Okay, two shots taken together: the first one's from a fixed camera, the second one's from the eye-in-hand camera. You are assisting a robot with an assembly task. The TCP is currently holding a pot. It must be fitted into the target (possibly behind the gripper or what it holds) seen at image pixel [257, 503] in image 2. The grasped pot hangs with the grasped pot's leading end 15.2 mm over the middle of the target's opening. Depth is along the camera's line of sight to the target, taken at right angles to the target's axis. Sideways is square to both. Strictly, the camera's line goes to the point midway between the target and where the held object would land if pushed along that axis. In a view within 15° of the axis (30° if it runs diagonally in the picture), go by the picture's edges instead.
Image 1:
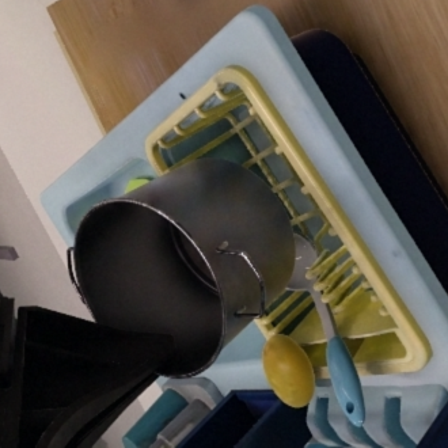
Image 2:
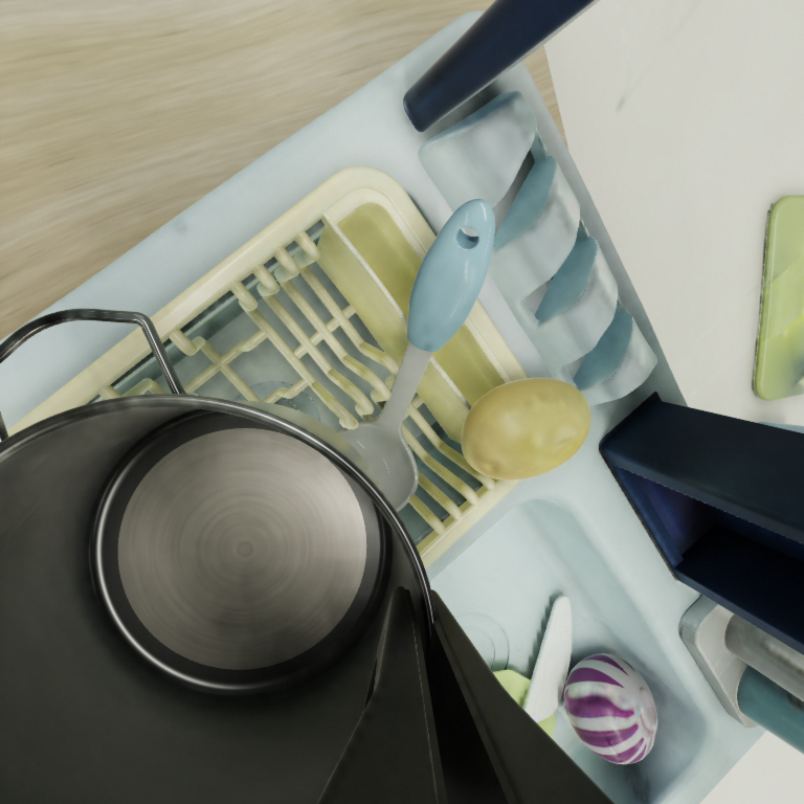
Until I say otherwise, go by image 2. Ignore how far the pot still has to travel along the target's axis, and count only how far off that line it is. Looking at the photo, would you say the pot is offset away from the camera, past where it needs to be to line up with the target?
Yes
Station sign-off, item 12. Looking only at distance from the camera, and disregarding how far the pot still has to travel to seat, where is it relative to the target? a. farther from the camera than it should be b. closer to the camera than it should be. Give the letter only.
a
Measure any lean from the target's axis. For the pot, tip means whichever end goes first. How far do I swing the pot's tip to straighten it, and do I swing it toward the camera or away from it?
11°, toward the camera
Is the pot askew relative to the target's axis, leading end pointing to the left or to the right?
Right
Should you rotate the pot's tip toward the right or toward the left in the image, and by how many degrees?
Toward the left, 12°
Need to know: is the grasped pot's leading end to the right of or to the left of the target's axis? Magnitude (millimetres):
Left, 5.4 mm
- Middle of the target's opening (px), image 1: (257, 229)
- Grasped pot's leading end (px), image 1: (228, 231)
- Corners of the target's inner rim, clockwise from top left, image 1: (145, 150), (232, 75), (400, 330), (277, 349)
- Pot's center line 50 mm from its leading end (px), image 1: (173, 270)
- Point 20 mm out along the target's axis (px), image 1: (234, 248)
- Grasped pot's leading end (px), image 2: (245, 548)
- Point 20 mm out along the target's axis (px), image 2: (261, 527)
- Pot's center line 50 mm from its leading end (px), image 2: (201, 616)
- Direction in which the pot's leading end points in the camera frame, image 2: [-0.10, -0.01, 0.99]
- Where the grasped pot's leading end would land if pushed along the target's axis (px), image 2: (243, 528)
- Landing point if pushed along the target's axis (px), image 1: (246, 218)
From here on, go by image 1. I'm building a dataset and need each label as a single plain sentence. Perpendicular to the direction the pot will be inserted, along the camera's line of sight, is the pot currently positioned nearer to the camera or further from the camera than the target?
It is positioned further from the camera.
